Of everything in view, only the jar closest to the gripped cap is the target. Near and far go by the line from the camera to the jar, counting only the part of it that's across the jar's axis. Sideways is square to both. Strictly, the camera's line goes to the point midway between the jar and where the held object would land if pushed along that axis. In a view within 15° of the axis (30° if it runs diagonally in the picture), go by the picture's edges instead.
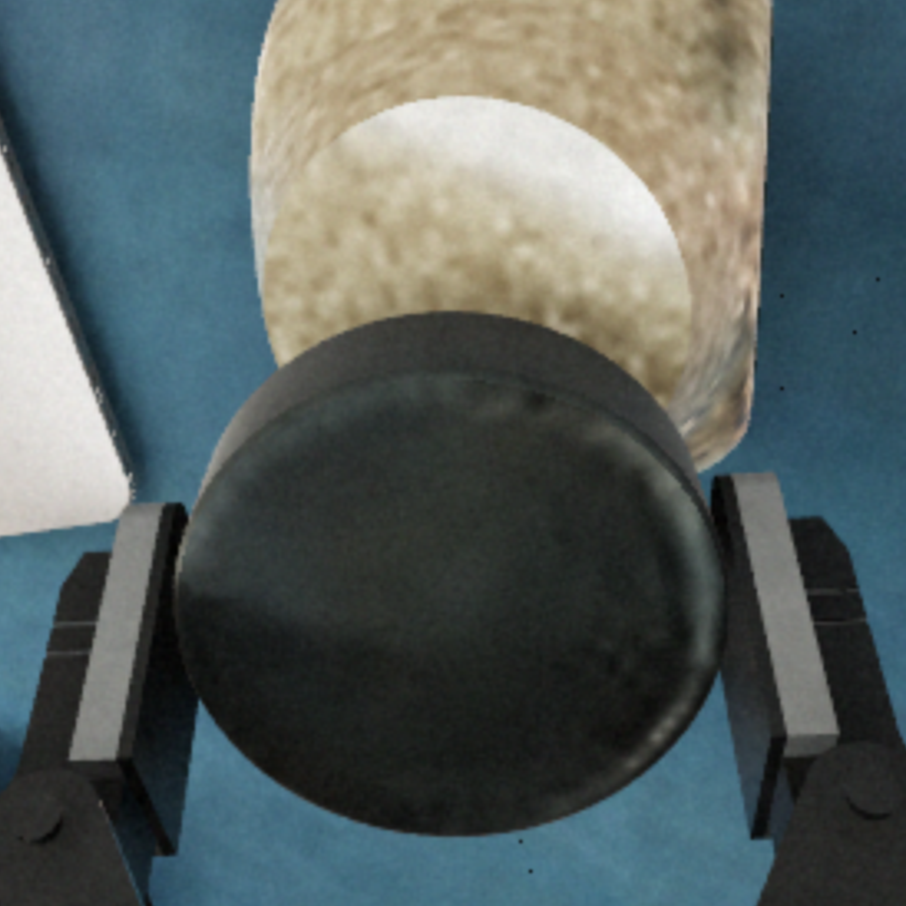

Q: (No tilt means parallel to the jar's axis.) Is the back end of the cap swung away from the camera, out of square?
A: No
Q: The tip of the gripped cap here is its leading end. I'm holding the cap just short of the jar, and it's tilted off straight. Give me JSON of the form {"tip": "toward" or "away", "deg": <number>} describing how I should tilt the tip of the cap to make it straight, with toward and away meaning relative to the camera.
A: {"tip": "toward", "deg": 4.4}
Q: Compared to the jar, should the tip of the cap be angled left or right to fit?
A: Right.
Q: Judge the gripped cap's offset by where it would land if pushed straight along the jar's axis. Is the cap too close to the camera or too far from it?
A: Too far
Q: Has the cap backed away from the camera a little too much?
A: Yes
